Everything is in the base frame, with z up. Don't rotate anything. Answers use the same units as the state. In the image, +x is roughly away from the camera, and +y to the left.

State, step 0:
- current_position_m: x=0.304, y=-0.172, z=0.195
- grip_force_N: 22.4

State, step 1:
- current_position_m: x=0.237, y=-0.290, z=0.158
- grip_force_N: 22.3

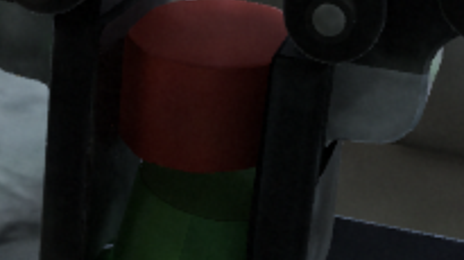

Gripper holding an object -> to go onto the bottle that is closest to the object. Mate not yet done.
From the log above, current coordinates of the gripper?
x=0.237, y=-0.290, z=0.158
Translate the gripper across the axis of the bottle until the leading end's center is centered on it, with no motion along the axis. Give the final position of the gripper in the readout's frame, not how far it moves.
x=0.232, y=-0.293, z=0.158
